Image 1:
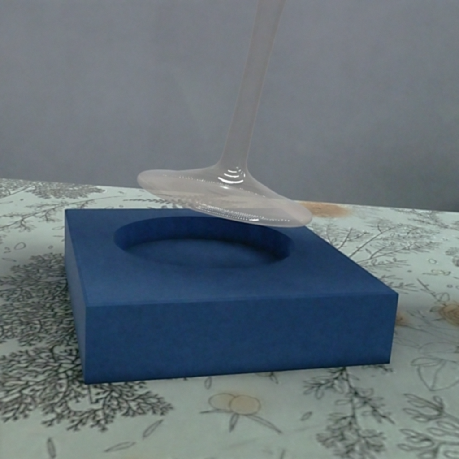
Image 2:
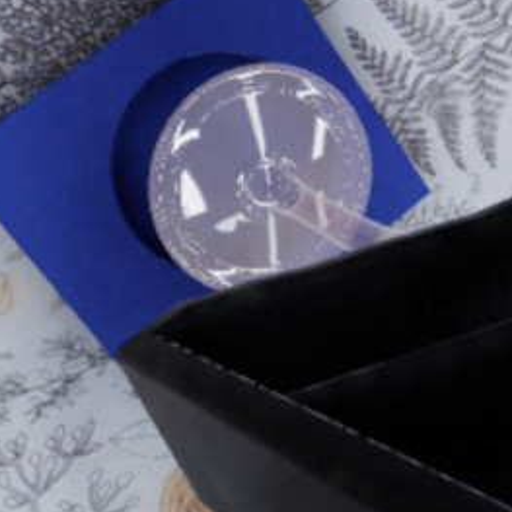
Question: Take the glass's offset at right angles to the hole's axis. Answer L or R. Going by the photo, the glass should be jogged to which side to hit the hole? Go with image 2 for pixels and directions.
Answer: L
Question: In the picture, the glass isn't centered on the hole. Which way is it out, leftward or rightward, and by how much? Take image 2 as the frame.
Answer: Rightward, 7.6 mm
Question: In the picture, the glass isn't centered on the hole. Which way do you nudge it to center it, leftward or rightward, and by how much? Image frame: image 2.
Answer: Leftward, 7.6 mm
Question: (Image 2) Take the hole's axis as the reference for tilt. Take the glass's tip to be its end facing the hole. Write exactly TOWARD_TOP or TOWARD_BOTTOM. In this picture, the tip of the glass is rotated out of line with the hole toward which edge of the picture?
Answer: TOWARD_TOP
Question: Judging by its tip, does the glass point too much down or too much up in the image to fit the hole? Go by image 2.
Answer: up
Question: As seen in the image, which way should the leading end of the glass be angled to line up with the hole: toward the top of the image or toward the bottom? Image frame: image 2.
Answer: bottom
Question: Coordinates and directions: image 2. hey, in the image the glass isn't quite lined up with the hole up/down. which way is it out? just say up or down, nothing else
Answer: down
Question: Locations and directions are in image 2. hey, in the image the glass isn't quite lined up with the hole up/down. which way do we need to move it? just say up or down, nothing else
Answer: up
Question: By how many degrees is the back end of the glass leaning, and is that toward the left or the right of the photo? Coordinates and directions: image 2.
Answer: 5°, toward the right.
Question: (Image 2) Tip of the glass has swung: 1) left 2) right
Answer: 1
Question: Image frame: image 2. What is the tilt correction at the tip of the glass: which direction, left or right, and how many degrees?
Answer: Right, 5°
